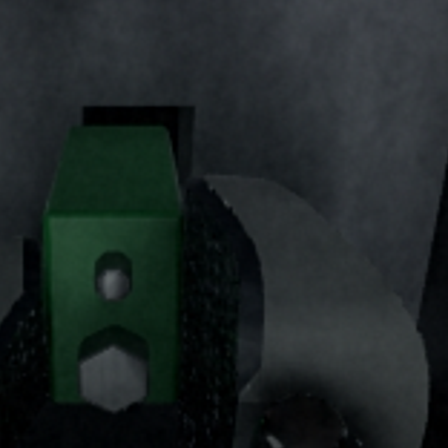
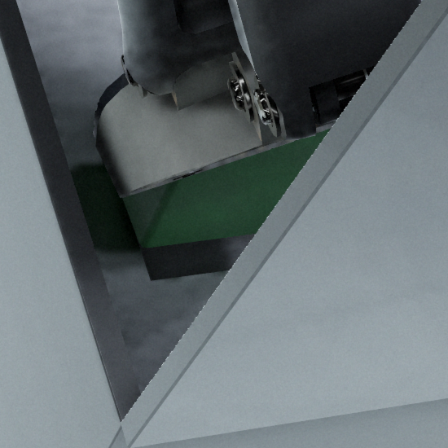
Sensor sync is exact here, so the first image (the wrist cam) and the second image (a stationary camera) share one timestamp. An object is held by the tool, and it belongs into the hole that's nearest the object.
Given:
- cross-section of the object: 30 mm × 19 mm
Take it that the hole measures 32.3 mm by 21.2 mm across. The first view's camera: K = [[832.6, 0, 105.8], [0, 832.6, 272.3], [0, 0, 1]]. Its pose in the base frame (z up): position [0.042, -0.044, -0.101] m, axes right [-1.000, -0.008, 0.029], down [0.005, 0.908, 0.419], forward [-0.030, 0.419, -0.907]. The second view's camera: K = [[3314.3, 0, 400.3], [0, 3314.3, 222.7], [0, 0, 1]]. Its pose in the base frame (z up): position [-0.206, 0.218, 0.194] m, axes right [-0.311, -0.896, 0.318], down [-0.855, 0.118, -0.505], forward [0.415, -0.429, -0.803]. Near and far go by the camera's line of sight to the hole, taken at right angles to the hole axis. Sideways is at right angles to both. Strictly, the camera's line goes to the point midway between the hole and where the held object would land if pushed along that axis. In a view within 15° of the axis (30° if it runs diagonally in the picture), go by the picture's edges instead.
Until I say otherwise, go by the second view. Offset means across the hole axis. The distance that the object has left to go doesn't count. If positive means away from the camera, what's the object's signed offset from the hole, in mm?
+1.1 mm

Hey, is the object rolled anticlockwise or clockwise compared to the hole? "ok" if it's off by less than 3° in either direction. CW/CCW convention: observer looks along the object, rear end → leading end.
ok

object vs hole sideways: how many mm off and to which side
4.1 mm, left

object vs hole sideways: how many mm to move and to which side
4.1 mm, right

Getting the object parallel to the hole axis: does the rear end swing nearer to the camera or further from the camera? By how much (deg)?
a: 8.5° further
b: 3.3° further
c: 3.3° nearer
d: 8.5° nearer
c

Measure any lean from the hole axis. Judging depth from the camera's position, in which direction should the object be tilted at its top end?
Toward the camera's position
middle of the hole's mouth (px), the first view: [136, 187]
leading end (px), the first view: [118, 200]
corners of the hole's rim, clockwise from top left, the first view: [81, 104], [195, 104], [187, 263], [81, 263]
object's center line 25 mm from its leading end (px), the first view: [116, 248]
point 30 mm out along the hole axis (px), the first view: [147, 248]
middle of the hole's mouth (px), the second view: [222, 213]
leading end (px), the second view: [204, 194]
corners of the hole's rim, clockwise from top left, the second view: [113, 170], [292, 148], [330, 257], [149, 281]
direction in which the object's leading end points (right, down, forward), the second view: [-0.32, 0.55, 0.77]
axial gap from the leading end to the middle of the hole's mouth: 1.0 mm
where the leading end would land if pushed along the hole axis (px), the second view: [203, 197]
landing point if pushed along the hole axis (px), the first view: [117, 199]
